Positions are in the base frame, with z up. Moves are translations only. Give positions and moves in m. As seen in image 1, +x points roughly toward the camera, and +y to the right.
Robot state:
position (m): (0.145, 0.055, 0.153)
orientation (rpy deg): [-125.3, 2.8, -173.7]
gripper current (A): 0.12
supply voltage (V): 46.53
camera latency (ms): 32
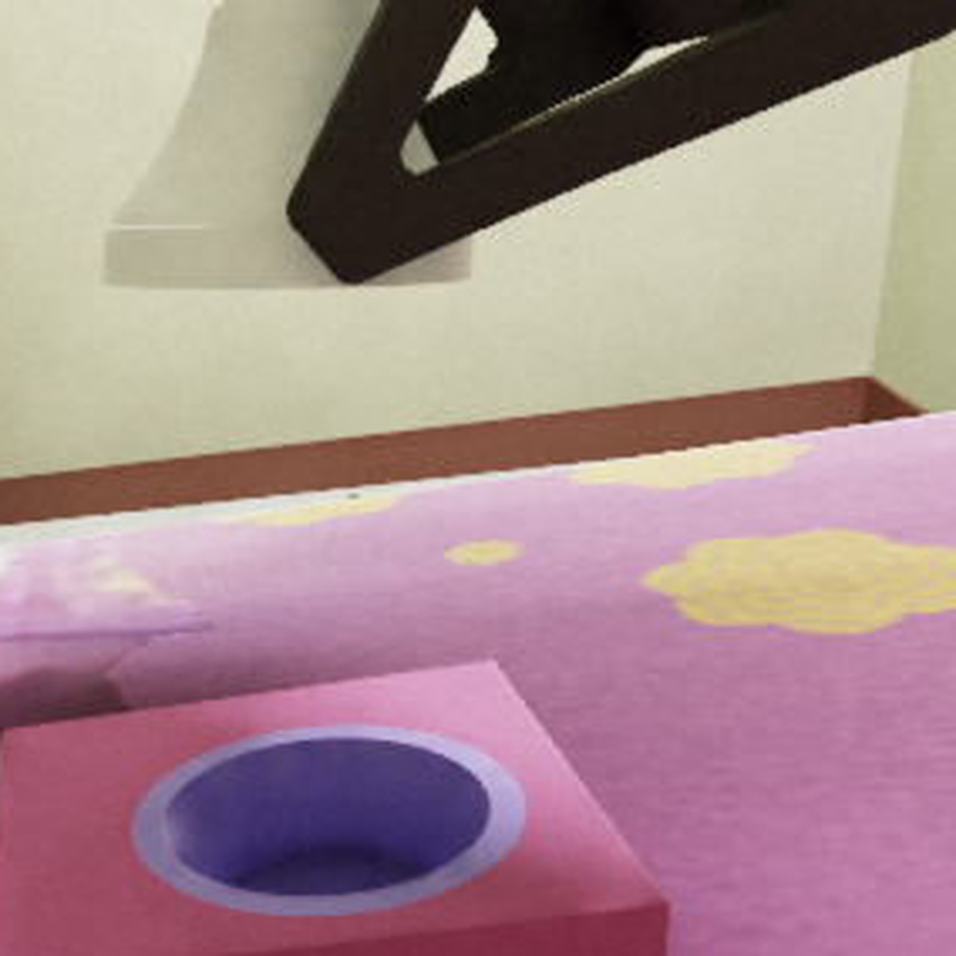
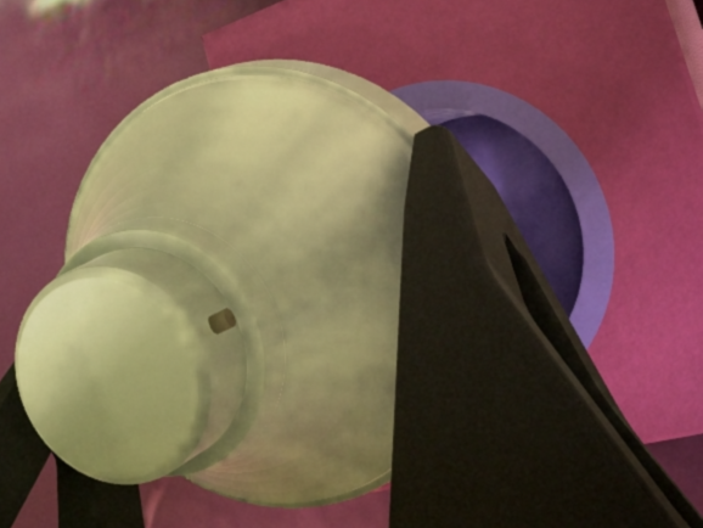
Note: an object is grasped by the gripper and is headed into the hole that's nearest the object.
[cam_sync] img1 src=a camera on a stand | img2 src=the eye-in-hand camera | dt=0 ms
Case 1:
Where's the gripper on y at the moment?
0.055 m
